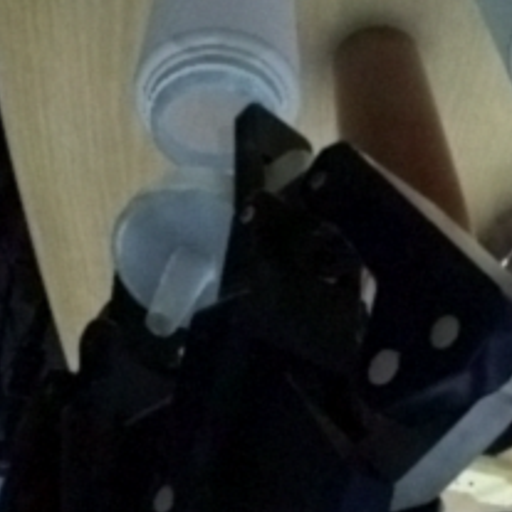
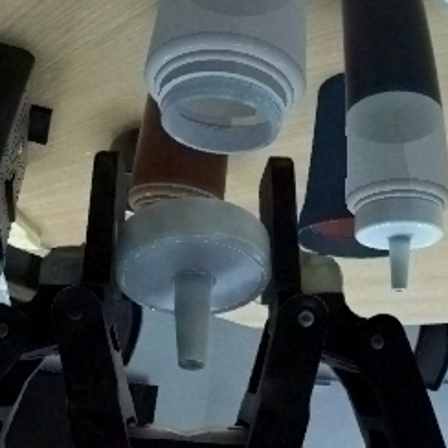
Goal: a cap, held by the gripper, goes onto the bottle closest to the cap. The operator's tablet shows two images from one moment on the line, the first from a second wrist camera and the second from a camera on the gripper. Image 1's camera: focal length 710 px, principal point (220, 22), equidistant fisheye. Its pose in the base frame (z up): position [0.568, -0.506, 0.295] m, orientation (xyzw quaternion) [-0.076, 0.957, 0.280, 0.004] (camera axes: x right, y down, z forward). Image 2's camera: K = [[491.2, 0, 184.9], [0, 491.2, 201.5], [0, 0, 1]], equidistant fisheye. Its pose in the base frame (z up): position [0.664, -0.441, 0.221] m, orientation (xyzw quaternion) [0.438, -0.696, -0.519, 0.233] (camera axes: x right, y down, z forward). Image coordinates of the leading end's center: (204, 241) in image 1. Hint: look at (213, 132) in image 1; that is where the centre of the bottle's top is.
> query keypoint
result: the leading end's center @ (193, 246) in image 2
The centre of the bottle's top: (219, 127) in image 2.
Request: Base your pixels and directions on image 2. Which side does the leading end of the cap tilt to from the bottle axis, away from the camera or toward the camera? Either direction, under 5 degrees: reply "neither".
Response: away
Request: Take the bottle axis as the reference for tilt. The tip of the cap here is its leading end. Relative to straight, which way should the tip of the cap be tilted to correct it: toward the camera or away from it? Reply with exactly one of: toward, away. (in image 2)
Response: toward
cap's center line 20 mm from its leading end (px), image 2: (192, 313)
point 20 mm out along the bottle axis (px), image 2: (211, 192)
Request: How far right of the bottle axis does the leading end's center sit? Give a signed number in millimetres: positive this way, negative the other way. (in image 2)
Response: -3.2
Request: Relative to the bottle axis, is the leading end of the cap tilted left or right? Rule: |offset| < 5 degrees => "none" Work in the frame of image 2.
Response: left
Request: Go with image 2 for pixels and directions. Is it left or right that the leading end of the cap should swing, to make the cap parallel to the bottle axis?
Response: right
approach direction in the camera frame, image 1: [0.05, -0.54, 0.84]
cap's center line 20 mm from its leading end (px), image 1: (179, 287)
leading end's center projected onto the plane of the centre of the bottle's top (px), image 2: (208, 130)
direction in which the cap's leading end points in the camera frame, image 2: [0.01, -0.75, 0.66]
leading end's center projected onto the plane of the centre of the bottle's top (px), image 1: (213, 143)
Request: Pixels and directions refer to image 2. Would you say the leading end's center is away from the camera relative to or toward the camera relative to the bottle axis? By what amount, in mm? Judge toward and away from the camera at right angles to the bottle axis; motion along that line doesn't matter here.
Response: 2.4 mm away
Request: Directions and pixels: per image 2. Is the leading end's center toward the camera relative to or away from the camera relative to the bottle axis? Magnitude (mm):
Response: 2.4 mm away
